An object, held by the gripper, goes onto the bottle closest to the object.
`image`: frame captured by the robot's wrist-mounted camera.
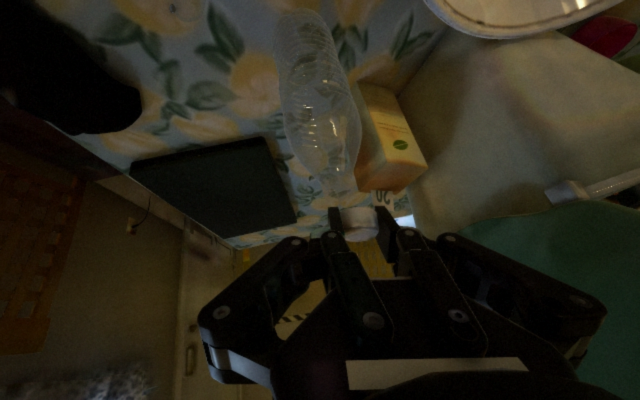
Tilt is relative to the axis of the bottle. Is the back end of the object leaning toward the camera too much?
Yes

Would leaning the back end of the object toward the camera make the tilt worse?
Yes

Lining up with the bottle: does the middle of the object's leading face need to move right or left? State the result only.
Left

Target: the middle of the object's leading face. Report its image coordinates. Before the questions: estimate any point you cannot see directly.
(356, 215)

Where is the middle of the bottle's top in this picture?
(340, 195)

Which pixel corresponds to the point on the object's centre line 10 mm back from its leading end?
(357, 229)

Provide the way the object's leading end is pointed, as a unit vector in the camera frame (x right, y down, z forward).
[-0.03, -0.87, 0.50]

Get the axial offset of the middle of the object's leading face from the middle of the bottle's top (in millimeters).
18.3 mm

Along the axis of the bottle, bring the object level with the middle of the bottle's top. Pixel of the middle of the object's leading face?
(350, 192)

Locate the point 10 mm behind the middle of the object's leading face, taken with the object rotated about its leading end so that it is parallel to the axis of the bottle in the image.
(360, 229)
